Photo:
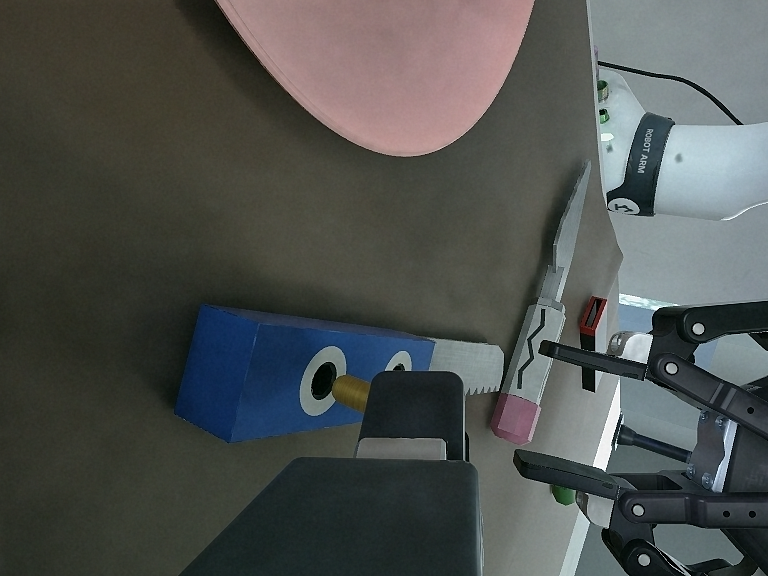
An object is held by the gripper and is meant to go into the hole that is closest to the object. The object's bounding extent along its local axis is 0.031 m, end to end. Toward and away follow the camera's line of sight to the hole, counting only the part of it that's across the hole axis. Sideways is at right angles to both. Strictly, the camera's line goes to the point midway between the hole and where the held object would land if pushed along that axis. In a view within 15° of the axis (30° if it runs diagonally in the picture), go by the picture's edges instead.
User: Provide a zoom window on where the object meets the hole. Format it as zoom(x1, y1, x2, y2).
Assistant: zoom(280, 340, 390, 450)
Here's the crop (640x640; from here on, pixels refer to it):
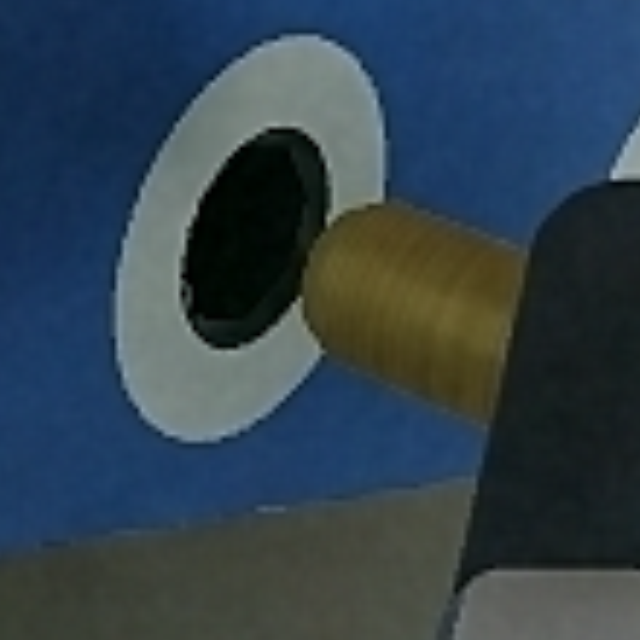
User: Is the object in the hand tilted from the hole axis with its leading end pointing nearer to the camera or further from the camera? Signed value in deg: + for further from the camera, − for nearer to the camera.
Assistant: 0.2
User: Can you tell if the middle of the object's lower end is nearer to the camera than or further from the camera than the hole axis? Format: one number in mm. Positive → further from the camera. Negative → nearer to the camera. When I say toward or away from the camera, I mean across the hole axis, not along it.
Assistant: -6
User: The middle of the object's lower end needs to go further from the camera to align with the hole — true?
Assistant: yes
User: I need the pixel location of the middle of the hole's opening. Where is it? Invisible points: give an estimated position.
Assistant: [257, 236]
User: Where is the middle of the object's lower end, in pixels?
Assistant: [338, 268]
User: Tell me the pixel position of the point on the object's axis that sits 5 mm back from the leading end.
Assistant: [422, 303]
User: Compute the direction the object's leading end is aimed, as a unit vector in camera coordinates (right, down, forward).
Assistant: [-0.82, -0.22, 0.53]
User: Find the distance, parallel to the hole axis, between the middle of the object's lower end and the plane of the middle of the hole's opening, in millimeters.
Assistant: 9 mm
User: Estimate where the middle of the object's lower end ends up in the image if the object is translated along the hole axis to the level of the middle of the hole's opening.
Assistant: [188, 210]
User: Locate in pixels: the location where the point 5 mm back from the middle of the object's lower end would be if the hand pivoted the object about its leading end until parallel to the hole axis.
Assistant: [423, 301]
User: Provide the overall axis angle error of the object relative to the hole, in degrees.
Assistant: 1.2 deg
